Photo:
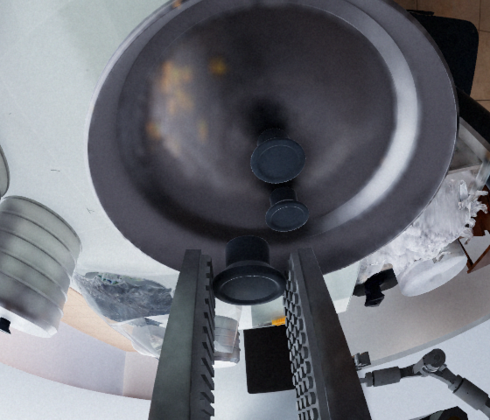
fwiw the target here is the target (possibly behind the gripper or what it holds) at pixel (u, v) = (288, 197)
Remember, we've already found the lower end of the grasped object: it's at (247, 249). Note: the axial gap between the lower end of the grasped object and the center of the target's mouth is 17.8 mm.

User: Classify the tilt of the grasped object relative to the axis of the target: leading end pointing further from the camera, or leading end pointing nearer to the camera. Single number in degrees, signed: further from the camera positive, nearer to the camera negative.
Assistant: +3

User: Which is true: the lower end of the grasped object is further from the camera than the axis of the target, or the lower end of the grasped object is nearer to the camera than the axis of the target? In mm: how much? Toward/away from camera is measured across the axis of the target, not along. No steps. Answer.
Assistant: 5.0 mm further

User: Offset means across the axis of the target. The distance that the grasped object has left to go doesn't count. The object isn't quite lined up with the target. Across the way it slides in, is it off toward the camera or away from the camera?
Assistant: away

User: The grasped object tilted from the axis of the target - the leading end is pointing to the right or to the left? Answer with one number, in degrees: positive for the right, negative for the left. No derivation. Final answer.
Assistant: +1
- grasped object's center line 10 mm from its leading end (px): (248, 273)
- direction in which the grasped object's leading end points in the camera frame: [-0.05, -0.71, 0.71]
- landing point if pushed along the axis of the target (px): (244, 212)
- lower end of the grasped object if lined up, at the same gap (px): (296, 233)
